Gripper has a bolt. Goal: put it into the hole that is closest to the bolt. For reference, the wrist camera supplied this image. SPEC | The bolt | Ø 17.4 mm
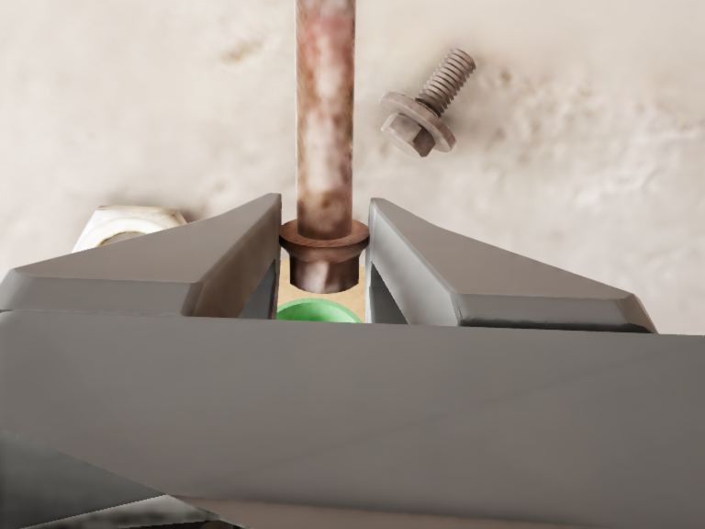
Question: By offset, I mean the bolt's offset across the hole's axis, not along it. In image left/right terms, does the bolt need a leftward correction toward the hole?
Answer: Yes

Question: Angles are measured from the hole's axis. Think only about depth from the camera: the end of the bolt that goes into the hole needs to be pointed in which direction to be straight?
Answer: Away from the camera

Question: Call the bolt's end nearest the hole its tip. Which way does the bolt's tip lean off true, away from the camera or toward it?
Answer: Toward

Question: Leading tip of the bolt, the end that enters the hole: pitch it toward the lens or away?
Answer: Away

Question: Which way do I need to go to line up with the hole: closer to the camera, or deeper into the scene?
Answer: Closer to the camera.

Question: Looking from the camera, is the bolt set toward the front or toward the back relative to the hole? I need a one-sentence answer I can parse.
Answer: It is set toward the back.

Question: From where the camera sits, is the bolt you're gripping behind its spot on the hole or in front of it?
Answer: Behind
